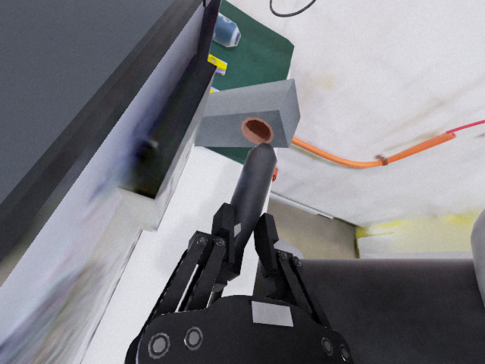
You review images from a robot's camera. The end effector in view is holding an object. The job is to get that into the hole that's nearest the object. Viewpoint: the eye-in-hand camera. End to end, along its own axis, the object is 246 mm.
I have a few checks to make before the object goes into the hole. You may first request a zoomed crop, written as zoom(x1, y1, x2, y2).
zoom(220, 80, 370, 230)
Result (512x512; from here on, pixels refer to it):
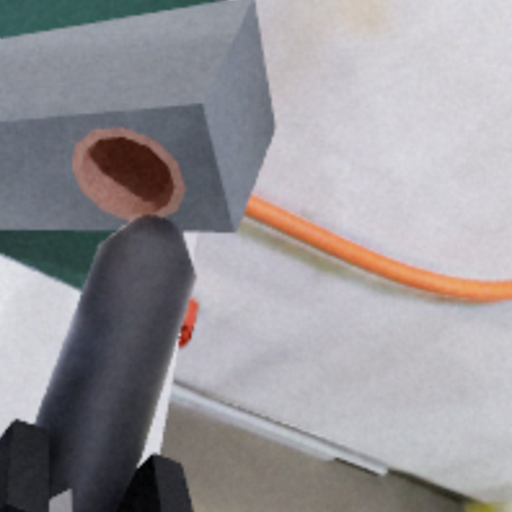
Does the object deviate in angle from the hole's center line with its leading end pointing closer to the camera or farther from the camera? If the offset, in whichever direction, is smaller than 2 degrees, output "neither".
Closer
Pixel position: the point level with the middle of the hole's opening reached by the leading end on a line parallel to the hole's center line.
(175, 193)
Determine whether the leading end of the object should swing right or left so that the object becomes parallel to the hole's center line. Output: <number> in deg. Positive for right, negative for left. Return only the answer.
5
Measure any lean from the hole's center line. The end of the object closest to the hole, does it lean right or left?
It leans left.
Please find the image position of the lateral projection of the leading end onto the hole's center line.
(106, 218)
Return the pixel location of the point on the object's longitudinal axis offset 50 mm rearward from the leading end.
(92, 426)
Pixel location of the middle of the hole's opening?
(127, 178)
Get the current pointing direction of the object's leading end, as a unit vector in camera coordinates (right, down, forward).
[0.31, -0.85, 0.42]
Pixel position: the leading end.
(156, 234)
